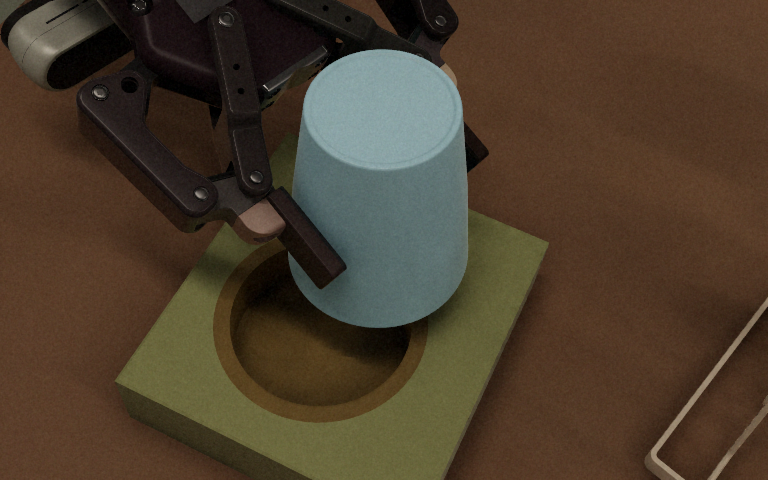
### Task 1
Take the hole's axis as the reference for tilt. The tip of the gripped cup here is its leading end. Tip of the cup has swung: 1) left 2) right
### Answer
2
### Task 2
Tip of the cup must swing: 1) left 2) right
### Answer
1
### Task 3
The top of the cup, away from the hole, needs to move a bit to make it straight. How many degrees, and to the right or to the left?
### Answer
2° to the right
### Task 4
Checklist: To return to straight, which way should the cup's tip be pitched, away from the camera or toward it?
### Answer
The tip should be pitched 2° away from the camera.
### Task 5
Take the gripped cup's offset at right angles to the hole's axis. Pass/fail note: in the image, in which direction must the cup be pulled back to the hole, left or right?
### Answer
Left
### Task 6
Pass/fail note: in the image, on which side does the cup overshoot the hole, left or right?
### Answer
Right
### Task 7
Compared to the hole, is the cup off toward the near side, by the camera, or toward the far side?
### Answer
Toward the far side, 23.7 mm.
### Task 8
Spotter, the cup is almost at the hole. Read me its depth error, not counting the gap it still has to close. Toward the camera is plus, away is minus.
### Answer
-23.7 mm
